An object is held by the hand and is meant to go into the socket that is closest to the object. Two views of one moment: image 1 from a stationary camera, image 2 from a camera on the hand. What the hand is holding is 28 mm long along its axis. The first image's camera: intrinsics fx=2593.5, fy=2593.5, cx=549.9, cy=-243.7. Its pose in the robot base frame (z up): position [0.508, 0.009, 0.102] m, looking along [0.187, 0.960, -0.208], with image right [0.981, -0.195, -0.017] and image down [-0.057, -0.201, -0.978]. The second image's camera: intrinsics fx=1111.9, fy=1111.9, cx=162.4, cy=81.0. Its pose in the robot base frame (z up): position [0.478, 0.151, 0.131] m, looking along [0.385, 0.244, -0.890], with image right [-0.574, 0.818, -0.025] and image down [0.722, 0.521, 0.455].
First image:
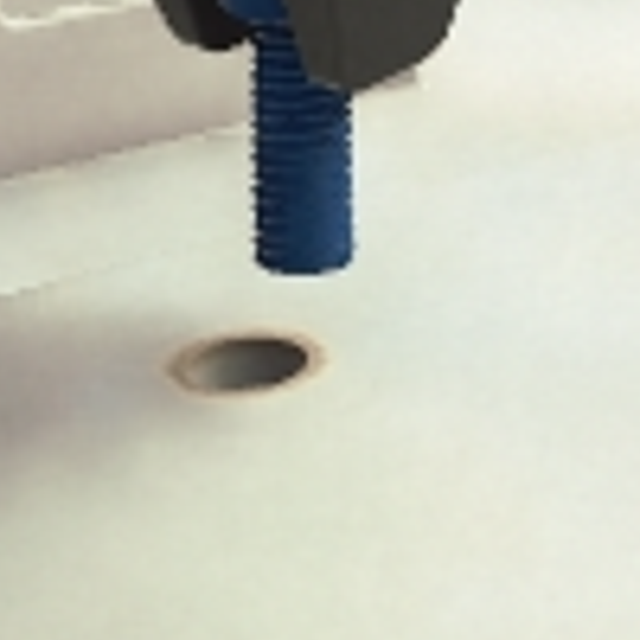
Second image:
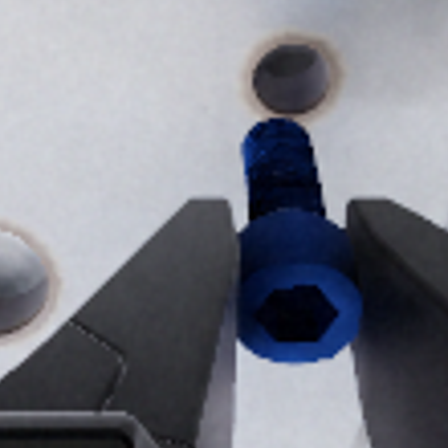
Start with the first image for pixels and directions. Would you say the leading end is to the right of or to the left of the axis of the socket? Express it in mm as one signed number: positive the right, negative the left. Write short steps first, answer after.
Leading end at (304, 260), socket at (247, 362)
Gap along the axis ≈ 7.5 mm
Pushed straight in, it lands at (308, 351)
Its miss has a component of 61.4 px to the right
Scale that way ≈ 13.14 px/mm
Offset = 61.4 / 13.14 = 4.7 mm
Final answer: 4.7
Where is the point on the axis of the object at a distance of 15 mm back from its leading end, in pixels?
(303, 71)
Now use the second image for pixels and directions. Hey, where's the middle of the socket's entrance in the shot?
(291, 80)
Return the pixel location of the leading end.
(276, 145)
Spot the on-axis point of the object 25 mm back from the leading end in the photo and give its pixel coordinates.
(294, 292)
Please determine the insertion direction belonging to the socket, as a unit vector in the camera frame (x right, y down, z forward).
[0.02, -0.46, 0.89]
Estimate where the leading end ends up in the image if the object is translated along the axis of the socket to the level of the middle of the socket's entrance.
(272, 113)
